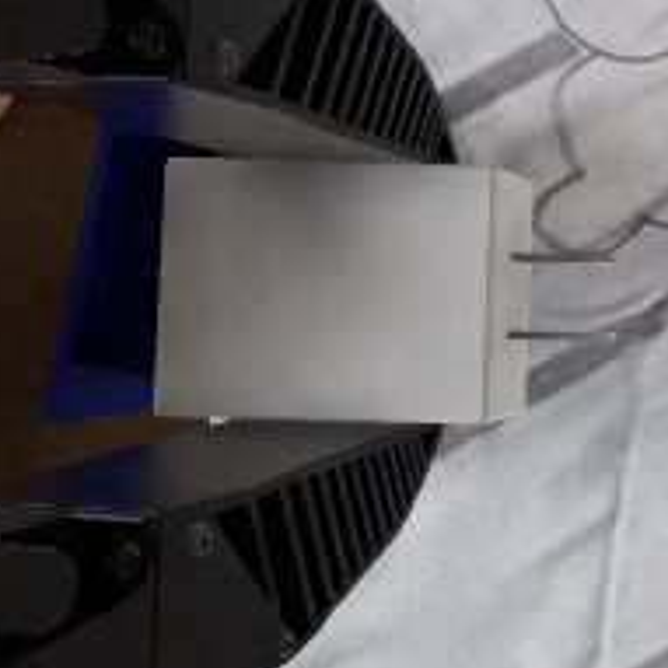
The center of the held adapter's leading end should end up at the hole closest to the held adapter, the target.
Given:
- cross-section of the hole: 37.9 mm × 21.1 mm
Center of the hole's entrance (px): (143, 263)
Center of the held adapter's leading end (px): (195, 288)
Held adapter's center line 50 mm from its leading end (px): (532, 296)
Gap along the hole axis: 8.8 mm
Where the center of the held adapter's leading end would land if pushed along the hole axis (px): (142, 275)
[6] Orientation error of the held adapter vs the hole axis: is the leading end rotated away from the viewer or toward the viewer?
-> Toward
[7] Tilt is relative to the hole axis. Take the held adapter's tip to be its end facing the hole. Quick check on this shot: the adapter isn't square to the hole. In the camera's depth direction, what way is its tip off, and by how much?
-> Toward the camera, 6°
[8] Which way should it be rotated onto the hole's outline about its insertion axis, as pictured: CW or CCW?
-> CCW
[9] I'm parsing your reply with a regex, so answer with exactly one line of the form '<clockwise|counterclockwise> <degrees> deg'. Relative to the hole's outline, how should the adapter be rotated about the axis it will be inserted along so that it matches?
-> counterclockwise 3 deg
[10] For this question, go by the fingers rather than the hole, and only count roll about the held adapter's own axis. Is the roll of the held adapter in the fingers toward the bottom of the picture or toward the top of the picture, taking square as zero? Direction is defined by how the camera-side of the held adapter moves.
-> Up
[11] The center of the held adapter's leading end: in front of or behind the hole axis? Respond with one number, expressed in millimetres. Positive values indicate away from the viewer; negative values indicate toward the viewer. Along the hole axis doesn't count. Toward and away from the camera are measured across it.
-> 0.6
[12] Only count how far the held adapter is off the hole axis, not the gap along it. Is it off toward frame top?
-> No
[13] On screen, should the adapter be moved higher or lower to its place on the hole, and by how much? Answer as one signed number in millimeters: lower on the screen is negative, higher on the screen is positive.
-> +1.8 mm
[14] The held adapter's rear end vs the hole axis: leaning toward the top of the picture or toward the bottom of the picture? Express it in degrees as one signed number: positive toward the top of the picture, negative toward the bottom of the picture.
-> 12
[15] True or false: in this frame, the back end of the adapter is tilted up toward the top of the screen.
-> True
